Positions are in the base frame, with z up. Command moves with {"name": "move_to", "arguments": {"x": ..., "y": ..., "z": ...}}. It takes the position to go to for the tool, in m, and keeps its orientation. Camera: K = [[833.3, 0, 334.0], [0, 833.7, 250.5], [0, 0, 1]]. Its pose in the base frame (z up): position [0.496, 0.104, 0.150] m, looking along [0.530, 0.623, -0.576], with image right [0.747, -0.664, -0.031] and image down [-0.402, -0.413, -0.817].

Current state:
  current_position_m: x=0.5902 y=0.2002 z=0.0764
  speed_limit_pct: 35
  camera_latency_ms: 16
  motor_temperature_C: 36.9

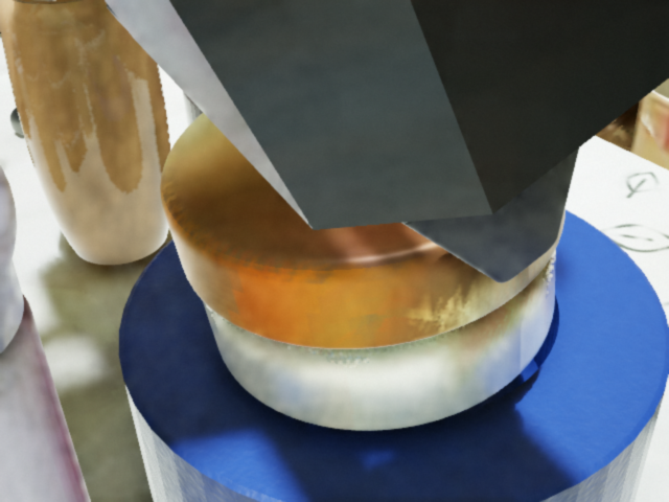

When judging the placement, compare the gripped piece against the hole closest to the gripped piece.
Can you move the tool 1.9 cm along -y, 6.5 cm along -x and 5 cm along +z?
{"name": "move_to", "arguments": {"x": 0.5252, "y": 0.1812, "z": 0.1264}}
